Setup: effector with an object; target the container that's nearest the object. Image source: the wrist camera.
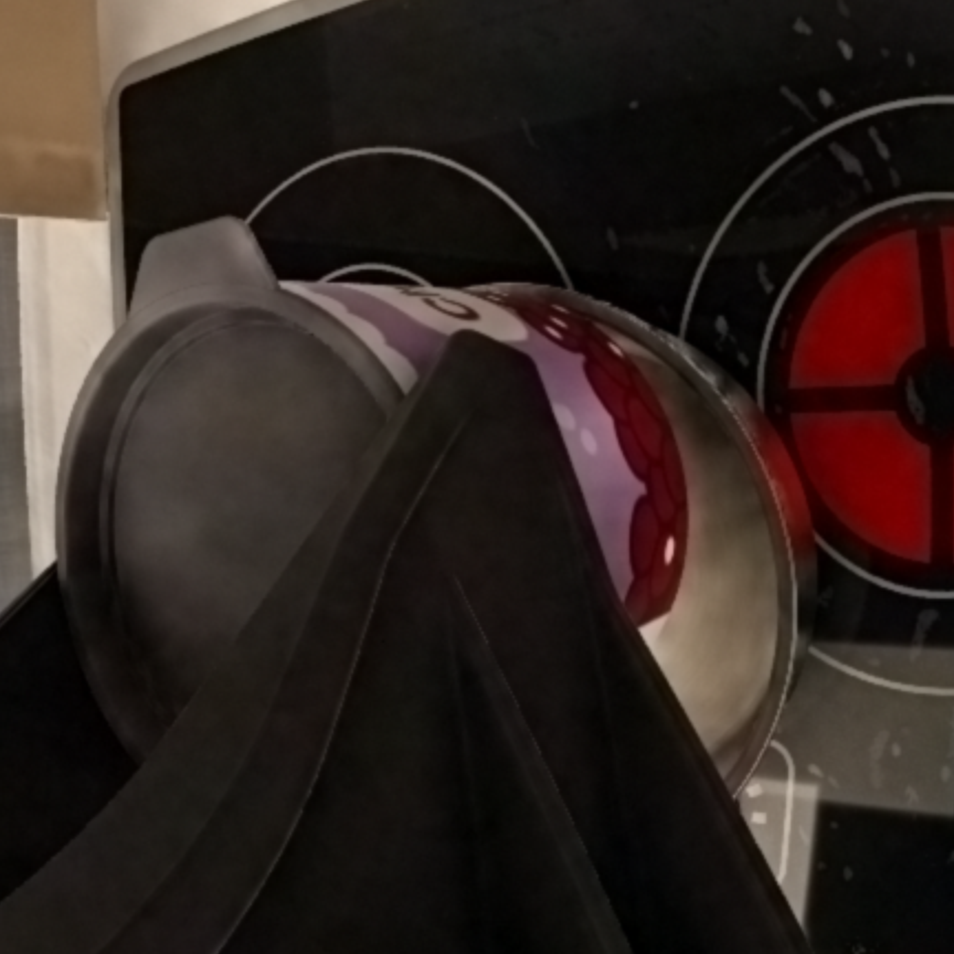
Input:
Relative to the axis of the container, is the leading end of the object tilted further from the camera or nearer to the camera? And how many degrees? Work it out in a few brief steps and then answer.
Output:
If it were straight, the object would be seen about 33° from end-on
It's seen about 34° from end-on
Its rear end leans 34 - 33 = 1° further from the camera, so its leading end points nearer to the camera
Answer: Nearer, 1°

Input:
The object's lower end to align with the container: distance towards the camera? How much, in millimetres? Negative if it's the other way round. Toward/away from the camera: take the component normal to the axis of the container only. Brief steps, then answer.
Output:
Leading end at [490, 509], container at [498, 597]
Gap along the axis ≈ 9.9 mm
Pushed straight in, it lands at [525, 501]
Its miss has a component of 50.7 px nearer to the camera
Scale that way ≈ 5.36 px/mm
Offset = 50.7 / 5.36 = 9.5 mm
Answer: -9.5
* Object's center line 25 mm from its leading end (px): [385, 532]
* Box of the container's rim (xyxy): [283, 297, 778, 876]
